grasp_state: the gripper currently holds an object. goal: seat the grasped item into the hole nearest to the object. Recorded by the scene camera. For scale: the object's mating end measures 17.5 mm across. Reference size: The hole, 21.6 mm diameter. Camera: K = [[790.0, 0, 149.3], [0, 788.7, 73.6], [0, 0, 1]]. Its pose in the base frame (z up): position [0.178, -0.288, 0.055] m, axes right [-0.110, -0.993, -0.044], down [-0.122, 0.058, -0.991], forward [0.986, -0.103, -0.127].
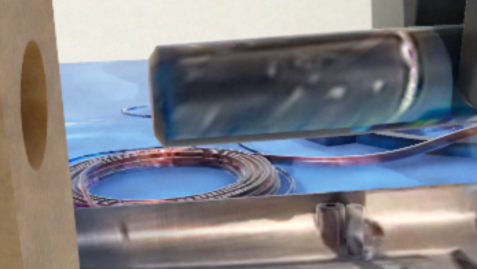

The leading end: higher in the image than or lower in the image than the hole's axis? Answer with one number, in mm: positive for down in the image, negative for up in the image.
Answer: -0.6
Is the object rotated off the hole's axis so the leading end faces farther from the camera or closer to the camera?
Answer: Closer
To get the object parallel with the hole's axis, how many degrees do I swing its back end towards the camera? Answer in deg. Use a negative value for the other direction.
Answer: +6
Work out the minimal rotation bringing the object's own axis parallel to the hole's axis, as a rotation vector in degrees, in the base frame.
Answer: [1, 0, -6]
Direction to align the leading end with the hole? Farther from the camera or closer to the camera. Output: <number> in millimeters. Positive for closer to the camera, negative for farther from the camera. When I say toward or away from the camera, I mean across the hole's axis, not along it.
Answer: +1.8
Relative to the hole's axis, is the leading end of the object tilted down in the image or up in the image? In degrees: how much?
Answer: 2° down
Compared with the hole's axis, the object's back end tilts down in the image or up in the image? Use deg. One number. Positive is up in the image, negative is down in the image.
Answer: +2
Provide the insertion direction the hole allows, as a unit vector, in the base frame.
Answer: [0.16, 0.99, 0.00]
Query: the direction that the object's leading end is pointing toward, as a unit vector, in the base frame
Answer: [0.06, 1.00, -0.02]
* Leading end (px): [151, 97]
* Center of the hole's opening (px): [35, 104]
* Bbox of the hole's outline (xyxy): [20, 39, 47, 170]
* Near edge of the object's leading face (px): [153, 96]
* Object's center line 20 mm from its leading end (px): [270, 88]
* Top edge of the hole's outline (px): [33, 39]
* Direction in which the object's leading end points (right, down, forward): [-1.00, 0.07, -0.04]
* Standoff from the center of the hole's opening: 19.1 mm
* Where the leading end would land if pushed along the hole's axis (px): [37, 101]
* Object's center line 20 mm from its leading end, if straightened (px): [272, 93]
